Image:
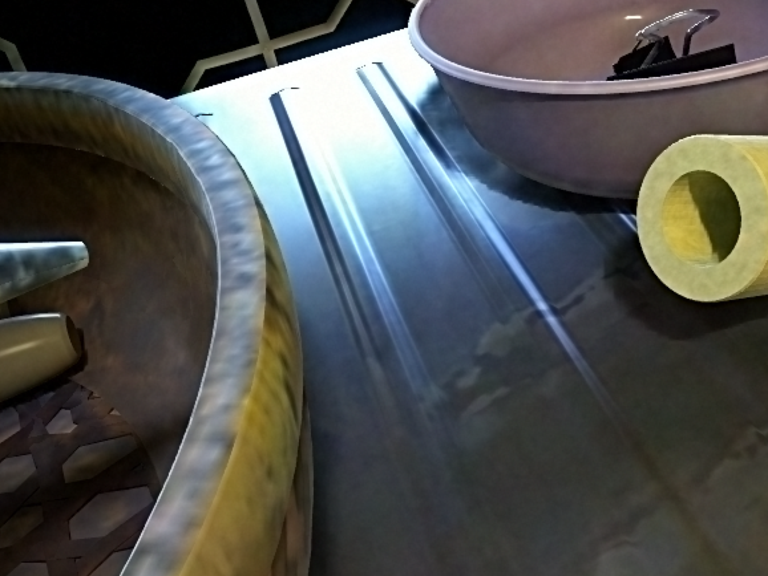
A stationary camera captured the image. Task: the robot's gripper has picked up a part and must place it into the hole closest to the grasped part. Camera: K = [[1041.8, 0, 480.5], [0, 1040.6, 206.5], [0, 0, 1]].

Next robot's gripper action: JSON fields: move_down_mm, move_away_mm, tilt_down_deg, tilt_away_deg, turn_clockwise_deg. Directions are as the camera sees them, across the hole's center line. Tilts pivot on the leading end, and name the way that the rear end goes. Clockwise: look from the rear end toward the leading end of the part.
{"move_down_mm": 0.3, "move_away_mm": 0.2, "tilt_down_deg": -9, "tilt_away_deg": 5, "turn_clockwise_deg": 0}

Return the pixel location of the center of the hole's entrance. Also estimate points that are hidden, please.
(700, 218)

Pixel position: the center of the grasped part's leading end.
(82, 254)

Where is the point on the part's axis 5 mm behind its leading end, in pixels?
(32, 265)

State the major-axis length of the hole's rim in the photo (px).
98

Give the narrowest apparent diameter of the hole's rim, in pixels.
79

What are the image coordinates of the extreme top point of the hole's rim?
(696, 170)

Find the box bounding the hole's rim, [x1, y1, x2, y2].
[661, 170, 741, 267]

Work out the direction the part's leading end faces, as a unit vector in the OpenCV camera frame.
[0.67, -0.18, 0.72]

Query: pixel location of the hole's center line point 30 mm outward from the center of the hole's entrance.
(571, 226)

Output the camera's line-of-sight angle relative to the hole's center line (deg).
37.2

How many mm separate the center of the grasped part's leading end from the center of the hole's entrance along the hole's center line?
99.9 mm

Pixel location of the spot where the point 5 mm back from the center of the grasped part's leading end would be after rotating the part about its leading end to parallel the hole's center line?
(30, 257)

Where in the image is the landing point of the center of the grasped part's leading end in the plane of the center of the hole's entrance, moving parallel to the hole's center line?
(700, 216)
